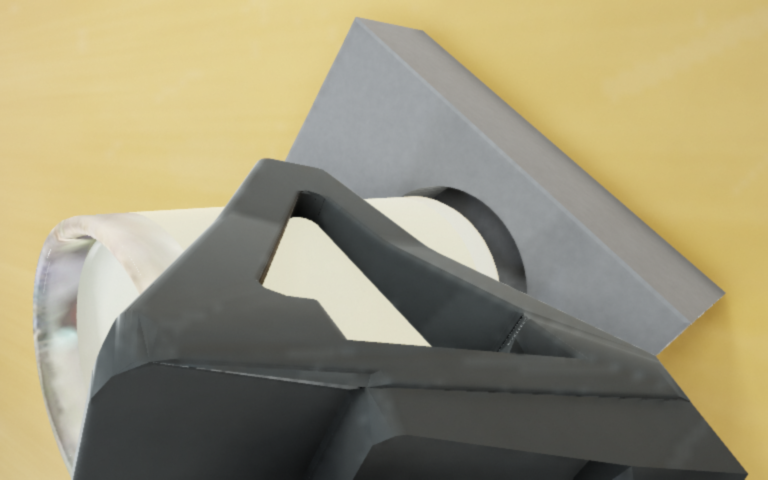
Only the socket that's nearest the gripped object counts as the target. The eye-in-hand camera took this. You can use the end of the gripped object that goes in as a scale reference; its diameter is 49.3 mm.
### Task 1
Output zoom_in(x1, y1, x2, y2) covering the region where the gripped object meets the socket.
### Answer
zoom_in(290, 100, 670, 480)
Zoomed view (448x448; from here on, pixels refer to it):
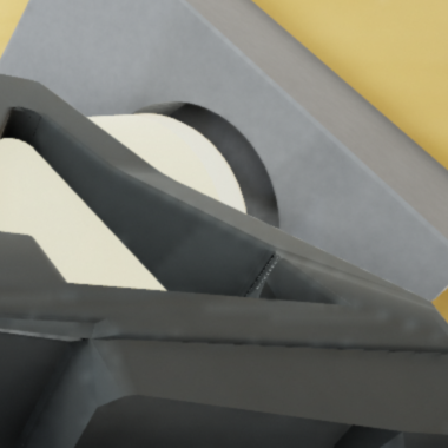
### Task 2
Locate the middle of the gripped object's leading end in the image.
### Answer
(160, 219)
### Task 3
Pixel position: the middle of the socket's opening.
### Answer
(176, 214)
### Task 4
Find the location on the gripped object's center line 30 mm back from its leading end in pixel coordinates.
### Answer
(63, 248)
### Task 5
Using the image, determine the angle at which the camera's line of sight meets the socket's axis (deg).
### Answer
37 degrees
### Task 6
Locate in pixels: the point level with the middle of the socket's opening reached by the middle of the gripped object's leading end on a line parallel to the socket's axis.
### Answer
(166, 217)
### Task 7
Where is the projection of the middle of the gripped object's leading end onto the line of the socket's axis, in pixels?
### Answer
(170, 216)
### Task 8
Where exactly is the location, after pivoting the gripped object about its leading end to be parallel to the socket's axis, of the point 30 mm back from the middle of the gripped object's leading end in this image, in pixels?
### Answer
(69, 248)
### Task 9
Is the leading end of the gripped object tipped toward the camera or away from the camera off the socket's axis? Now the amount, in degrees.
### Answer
Toward, 3 degrees
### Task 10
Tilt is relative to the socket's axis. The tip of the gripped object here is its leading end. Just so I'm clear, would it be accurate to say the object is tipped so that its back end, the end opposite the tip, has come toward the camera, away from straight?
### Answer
No
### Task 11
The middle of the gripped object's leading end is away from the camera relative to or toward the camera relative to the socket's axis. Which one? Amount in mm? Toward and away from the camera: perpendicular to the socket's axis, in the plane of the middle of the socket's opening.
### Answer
Away, 2.8 mm
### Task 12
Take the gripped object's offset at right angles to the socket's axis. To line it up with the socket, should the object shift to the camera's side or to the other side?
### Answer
the camera's side
